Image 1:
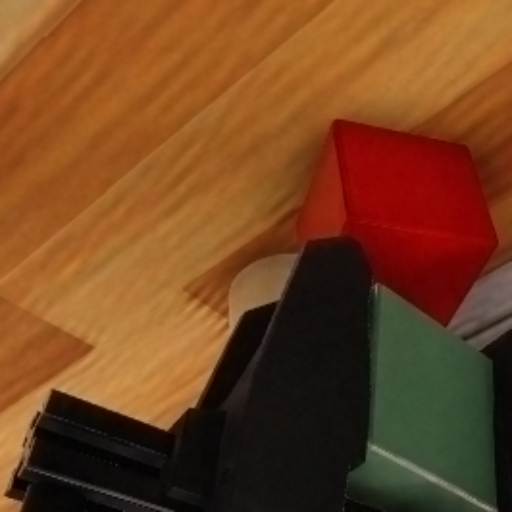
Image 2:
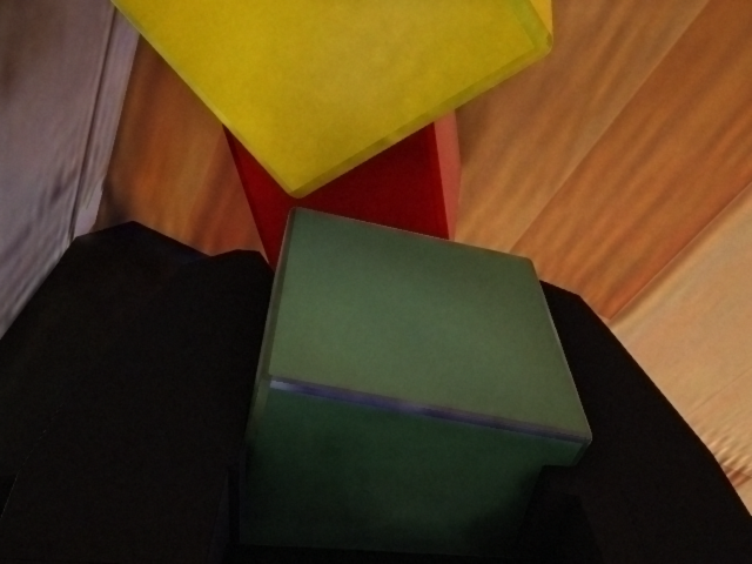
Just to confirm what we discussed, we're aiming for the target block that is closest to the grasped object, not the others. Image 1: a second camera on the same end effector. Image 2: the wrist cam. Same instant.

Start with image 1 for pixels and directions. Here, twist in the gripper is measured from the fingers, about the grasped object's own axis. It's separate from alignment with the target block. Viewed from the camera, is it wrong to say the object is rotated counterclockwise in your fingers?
Yes
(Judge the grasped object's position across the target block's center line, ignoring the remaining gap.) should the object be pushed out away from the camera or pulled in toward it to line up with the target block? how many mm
pushed out away from the camera, 8 mm
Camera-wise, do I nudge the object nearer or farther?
farther
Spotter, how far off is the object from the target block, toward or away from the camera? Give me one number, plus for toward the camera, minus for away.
+8 mm
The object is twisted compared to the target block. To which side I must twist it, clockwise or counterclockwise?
Counterclockwise
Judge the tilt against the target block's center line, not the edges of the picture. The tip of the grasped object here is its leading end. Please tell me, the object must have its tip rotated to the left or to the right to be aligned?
To the left.
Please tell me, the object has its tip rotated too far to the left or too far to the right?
Too far to the right.
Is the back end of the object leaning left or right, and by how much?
Left, 10°
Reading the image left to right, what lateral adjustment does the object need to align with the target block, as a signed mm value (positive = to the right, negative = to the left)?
+6 mm
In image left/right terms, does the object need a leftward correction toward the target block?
No
